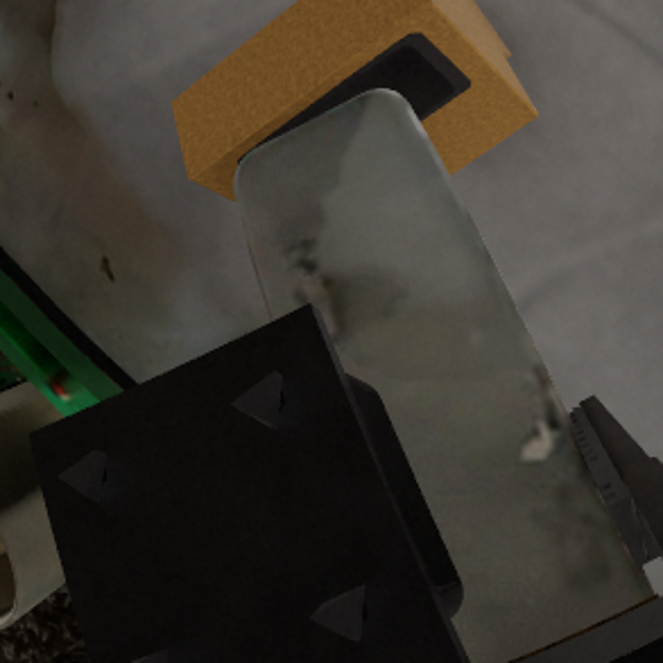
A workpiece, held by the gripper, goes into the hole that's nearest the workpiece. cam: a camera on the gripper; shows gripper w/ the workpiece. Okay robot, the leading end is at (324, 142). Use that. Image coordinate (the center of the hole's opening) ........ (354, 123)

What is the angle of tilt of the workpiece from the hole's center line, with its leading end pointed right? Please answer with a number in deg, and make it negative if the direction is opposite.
-1

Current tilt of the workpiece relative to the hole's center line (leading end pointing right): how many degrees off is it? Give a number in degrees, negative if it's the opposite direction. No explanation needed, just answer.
-1

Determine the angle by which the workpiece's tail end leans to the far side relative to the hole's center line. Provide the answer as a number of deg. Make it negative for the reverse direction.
0

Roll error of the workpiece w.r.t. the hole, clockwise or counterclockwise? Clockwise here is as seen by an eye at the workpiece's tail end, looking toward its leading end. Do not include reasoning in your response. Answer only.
clockwise

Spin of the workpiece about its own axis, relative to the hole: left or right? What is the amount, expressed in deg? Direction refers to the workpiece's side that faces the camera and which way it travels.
right, 14°

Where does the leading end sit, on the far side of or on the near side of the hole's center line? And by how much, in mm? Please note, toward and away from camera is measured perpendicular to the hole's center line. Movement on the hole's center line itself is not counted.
near side, 2.1 mm

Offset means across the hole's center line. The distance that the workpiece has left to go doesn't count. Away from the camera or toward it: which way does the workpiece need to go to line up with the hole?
away

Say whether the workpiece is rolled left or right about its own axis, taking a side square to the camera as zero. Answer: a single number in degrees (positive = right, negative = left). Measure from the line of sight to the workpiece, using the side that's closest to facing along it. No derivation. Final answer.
-9

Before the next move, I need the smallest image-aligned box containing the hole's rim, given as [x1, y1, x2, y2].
[247, 41, 458, 192]

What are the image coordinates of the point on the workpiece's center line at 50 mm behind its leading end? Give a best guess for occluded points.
(390, 303)

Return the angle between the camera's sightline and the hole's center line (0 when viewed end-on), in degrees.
53°

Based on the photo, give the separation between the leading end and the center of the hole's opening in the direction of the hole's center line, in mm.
3.8 mm

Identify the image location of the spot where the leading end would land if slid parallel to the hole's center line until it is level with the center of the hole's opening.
(320, 131)

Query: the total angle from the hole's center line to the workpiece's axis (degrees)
1°
